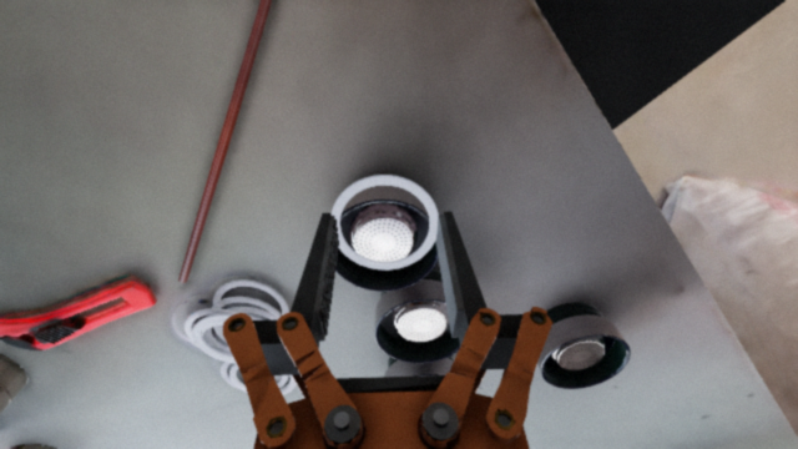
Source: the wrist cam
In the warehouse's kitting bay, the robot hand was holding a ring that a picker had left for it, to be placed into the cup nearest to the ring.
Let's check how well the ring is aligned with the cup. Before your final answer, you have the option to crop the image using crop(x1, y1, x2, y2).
crop(220, 40, 520, 340)
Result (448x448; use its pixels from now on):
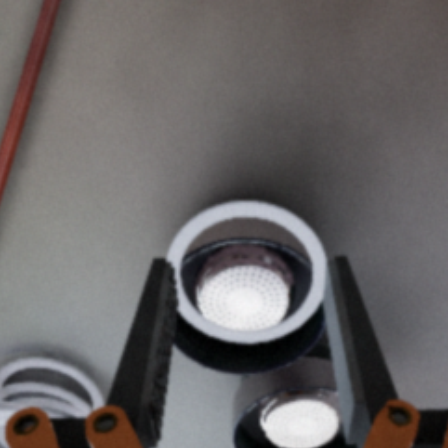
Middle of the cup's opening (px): (244, 312)
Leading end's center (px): (246, 275)
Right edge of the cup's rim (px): (327, 311)
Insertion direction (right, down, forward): [-0.04, -0.56, 0.83]
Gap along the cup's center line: 0.0049 m
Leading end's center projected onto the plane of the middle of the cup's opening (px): (246, 268)
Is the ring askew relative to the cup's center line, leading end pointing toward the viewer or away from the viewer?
Away
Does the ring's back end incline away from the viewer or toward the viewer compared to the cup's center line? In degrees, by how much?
4° toward
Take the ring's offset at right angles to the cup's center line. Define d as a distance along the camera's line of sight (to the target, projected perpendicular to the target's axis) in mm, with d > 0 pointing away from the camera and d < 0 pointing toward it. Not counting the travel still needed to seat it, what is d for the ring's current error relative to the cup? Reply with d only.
-20.9
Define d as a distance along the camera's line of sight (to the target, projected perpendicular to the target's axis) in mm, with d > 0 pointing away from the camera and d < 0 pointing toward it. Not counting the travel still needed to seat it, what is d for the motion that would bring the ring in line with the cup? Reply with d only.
20.9
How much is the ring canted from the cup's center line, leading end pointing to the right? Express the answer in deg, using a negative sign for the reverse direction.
1
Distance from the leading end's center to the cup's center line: 0.0209 m
